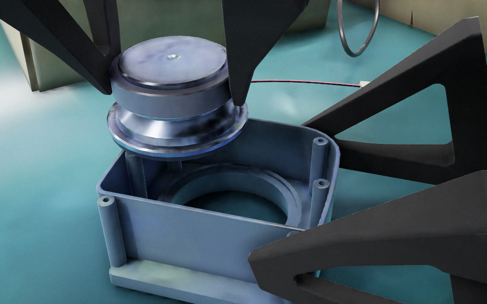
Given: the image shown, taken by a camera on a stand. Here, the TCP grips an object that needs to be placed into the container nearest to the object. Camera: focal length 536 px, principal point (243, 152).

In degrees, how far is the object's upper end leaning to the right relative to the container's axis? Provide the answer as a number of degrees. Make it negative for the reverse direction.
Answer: 0
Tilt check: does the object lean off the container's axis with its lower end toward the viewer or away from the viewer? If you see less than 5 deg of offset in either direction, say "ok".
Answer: ok
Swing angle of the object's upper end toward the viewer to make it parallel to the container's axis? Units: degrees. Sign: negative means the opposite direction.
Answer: 0
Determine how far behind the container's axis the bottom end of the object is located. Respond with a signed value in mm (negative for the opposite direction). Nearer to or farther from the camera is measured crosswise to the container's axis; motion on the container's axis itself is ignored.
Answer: +17.6
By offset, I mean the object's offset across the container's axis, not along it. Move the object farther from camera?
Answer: No
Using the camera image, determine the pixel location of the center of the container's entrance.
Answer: (227, 159)
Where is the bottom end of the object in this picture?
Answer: (179, 120)
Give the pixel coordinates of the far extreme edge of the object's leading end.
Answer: (179, 86)
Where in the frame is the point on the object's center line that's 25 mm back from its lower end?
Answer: (173, 60)
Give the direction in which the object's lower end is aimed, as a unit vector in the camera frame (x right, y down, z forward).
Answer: [0.01, 0.81, 0.59]
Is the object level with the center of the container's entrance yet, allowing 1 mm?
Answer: No
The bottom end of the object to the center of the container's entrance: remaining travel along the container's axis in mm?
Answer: 6.8 mm
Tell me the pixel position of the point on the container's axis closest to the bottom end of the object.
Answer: (227, 143)
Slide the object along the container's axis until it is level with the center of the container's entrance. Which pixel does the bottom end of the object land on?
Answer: (180, 134)
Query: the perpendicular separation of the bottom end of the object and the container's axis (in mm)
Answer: 24.6 mm
